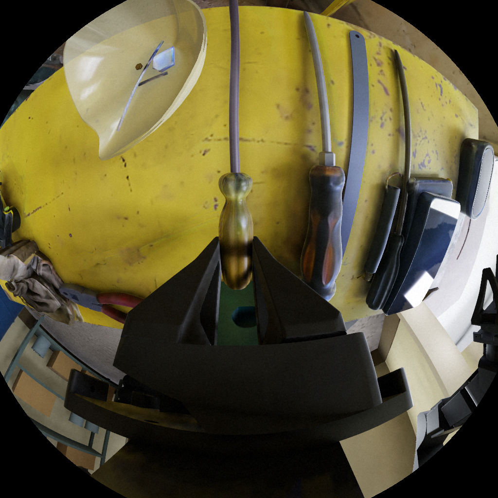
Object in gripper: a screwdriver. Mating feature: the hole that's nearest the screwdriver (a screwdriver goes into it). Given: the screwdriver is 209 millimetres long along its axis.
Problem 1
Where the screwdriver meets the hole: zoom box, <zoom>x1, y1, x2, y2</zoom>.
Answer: <zoom>130, 160, 330, 360</zoom>
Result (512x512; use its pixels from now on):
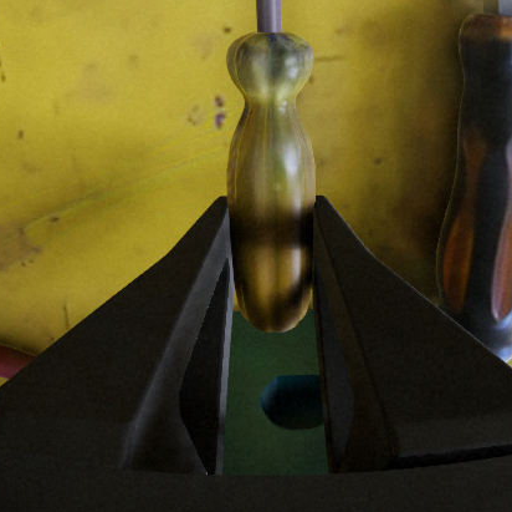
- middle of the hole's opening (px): (298, 399)
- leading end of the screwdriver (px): (274, 321)
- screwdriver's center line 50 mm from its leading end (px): (266, 132)
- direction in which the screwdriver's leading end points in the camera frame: [0.01, 0.90, 0.44]
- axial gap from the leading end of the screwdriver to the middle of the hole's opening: 29.0 mm
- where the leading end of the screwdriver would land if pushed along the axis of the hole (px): (279, 393)
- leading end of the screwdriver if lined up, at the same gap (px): (296, 327)
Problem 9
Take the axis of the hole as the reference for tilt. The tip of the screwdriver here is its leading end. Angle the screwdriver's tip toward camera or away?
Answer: away
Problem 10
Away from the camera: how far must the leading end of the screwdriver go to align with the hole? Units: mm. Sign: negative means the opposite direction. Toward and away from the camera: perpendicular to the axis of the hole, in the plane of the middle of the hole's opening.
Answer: -2.8
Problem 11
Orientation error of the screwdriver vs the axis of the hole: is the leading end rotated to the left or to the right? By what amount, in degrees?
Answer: 0°
